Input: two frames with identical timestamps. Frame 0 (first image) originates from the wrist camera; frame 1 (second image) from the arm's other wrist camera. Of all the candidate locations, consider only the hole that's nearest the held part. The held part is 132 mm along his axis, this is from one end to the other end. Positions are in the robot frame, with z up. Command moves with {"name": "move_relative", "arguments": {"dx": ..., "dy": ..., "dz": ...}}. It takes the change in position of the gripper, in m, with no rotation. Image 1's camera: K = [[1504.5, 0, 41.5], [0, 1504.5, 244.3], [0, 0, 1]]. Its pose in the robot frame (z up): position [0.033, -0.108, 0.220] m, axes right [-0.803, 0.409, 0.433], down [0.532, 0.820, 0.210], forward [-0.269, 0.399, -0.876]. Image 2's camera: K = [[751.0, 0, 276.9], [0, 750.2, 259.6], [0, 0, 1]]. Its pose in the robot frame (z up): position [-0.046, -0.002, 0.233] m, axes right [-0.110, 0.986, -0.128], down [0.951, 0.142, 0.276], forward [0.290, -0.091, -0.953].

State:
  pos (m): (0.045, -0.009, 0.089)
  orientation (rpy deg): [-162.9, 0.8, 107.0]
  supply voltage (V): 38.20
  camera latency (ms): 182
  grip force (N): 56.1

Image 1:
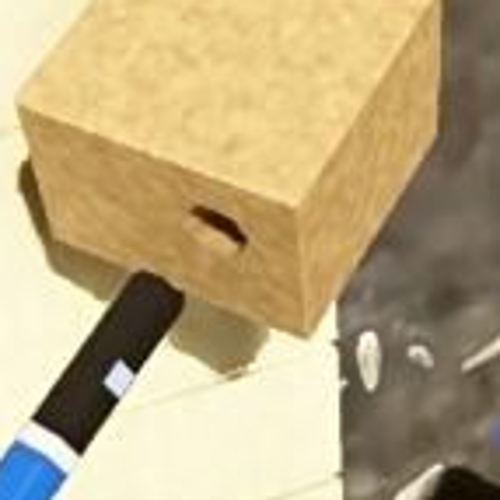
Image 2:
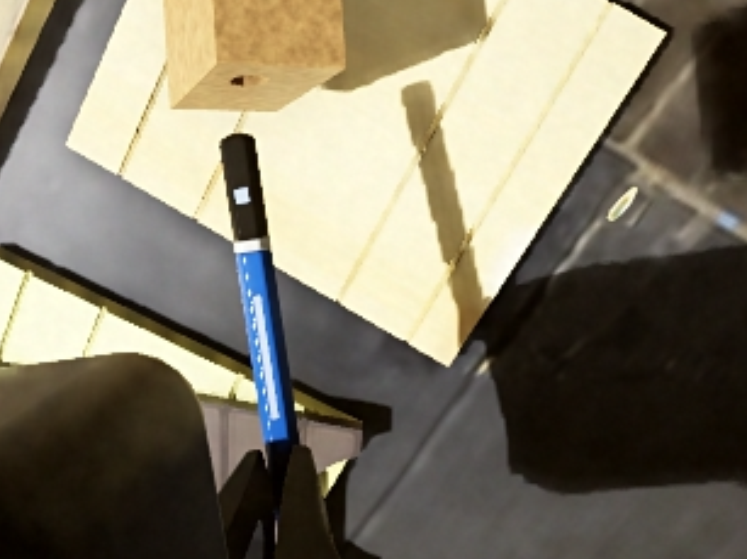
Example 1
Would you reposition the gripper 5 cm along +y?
{"name": "move_relative", "arguments": {"dx": 0.000, "dy": 0.050, "dz": 0.000}}
